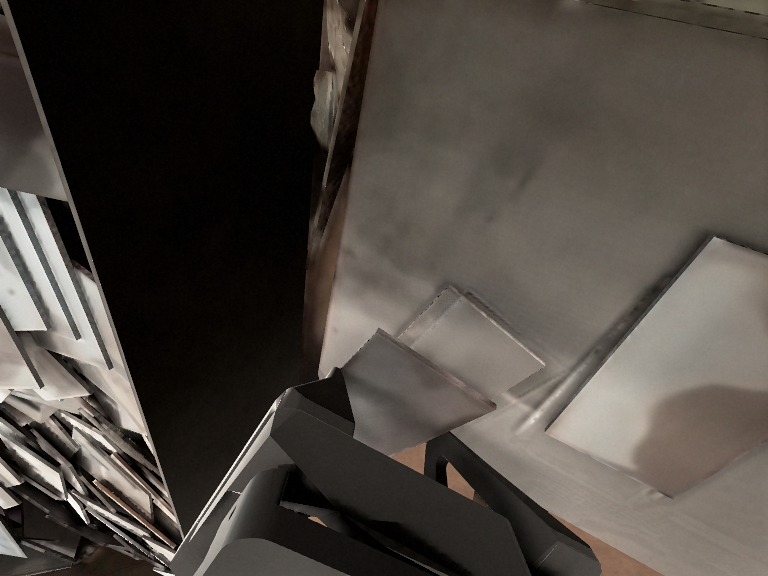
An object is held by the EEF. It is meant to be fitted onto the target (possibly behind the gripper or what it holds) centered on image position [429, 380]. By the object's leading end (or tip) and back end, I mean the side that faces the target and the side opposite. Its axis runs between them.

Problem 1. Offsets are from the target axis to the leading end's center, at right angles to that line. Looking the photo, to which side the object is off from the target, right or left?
Left

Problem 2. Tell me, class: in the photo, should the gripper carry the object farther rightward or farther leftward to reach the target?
It should carry it farther rightward.

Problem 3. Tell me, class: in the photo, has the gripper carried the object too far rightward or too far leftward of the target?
It has carried it too far leftward.

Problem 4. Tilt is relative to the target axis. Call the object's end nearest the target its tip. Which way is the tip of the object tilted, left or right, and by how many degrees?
Left, 9 degrees

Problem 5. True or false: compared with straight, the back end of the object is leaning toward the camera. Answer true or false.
false

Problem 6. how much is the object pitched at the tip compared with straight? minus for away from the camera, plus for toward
+8°

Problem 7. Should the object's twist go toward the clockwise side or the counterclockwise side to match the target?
counterclockwise

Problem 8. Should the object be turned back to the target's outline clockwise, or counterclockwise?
counterclockwise
